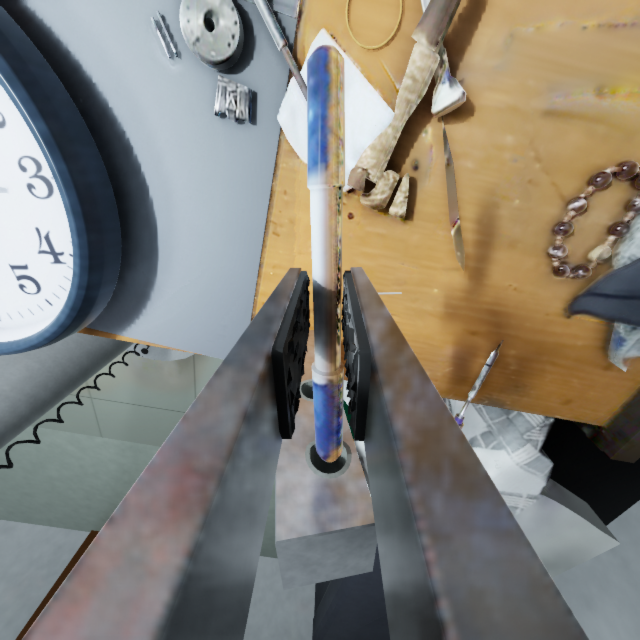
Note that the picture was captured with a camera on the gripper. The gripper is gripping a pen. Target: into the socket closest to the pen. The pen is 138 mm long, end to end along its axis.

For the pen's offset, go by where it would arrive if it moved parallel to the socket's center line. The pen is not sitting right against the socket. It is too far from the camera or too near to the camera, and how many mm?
Too near to the camera, by 3 mm.
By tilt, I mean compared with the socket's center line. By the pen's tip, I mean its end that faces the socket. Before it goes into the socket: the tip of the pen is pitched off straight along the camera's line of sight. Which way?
Toward the lens
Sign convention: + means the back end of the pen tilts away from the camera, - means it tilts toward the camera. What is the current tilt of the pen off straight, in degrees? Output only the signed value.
+4
